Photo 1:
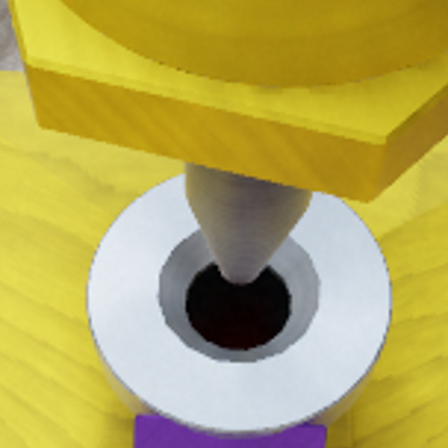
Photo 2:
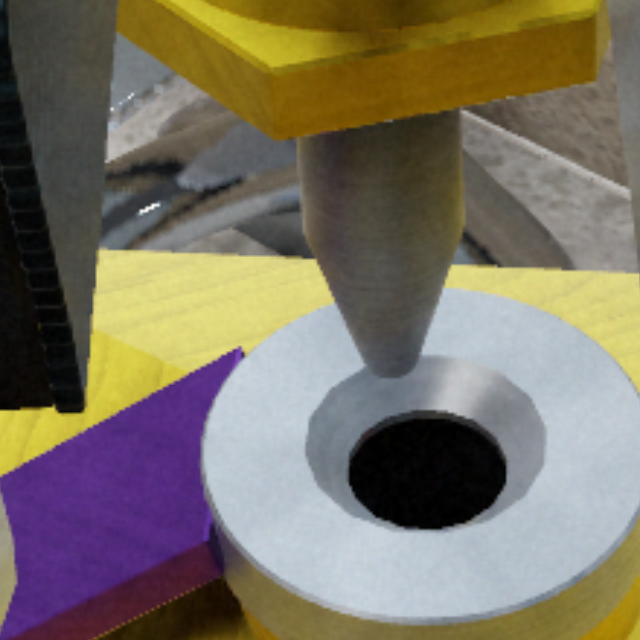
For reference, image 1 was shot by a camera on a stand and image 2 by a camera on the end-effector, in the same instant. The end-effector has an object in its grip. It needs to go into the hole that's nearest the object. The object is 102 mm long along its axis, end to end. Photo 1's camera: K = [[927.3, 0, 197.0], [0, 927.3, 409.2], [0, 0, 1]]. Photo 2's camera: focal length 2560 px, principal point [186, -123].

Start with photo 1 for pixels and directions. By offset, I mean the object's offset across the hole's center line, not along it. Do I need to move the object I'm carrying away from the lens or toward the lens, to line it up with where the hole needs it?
I need to move it away from the lens.
